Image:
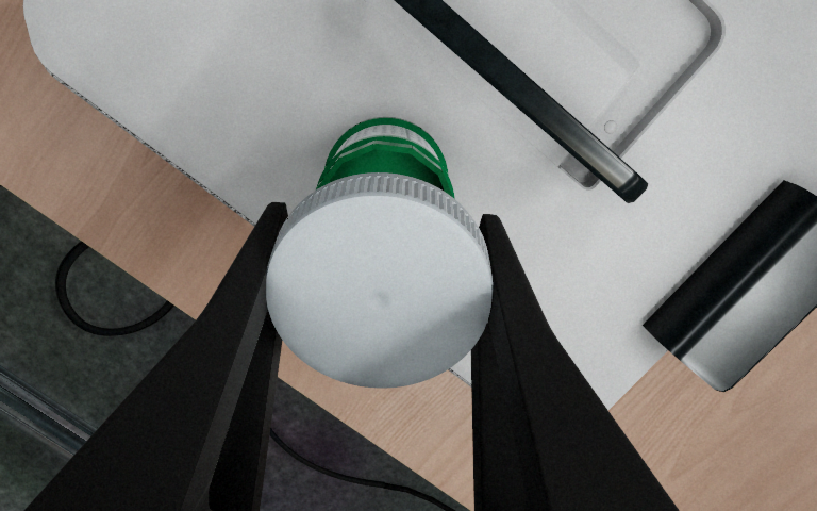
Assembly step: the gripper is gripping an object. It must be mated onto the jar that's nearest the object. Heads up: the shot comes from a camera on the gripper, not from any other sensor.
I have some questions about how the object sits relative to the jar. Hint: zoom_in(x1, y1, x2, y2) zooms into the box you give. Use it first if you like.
zoom_in(190, 101, 600, 511)
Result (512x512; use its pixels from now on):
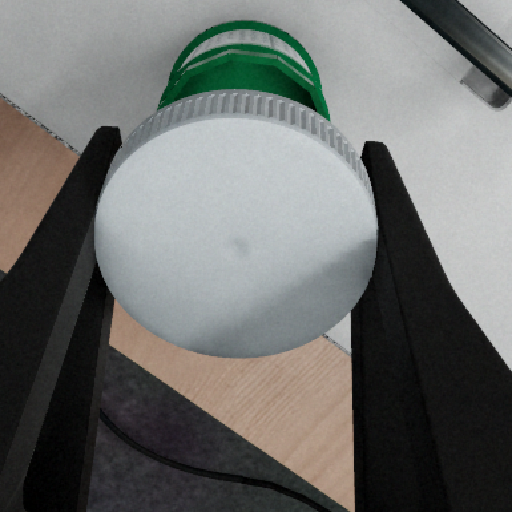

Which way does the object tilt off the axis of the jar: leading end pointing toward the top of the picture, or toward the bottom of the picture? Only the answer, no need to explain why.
up

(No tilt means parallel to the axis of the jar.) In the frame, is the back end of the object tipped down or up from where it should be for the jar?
down

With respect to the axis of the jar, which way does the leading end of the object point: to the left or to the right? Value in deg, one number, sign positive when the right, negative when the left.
1.9

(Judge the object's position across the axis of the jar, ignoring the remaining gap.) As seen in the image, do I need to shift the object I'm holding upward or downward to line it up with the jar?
upward

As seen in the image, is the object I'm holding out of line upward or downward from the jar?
downward

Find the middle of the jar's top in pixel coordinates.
x=242, y=143

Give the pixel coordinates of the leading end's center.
x=238, y=216

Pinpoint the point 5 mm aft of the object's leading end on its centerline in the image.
x=237, y=233

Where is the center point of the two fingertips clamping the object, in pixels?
x=242, y=152

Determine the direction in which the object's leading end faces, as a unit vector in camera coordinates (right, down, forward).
[0.01, -0.48, 0.88]

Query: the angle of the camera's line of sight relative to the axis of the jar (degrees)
13.3

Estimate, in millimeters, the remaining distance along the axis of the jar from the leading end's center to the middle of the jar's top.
Unclear when looking along the axis: roughly 27 to 44 mm. A side view would help.

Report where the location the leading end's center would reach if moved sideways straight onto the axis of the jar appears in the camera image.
x=240, y=202

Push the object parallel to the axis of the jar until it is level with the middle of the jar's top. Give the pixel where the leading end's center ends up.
x=241, y=154
